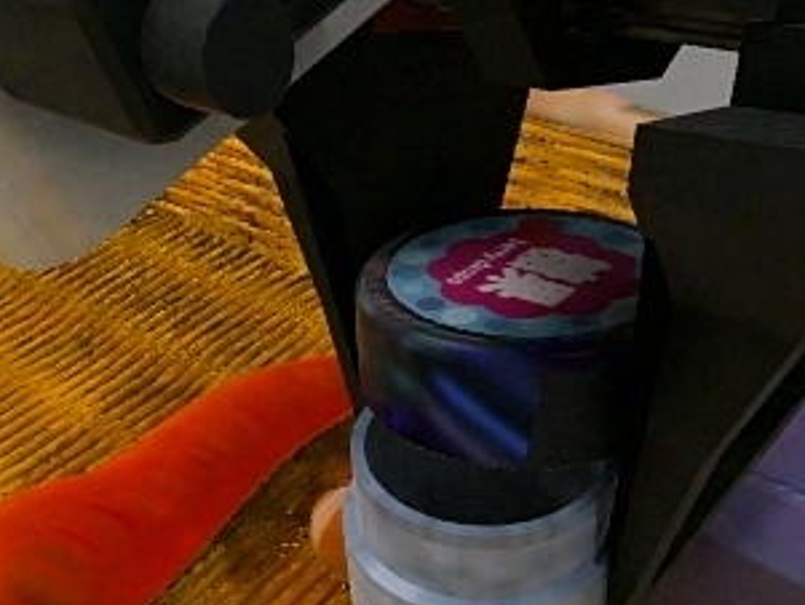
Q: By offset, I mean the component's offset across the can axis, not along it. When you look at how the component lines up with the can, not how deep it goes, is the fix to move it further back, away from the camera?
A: No
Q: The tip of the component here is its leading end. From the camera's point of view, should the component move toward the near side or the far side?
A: Toward the near side.
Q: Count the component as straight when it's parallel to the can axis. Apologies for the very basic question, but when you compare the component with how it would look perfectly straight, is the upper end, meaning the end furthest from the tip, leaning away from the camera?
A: Yes
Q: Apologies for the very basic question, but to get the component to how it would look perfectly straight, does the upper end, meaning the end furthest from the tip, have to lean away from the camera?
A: No
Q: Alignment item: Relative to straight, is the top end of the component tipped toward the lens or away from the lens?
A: The top end is tipped 6° away from the lens.
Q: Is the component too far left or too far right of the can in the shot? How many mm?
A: Right, 5 mm
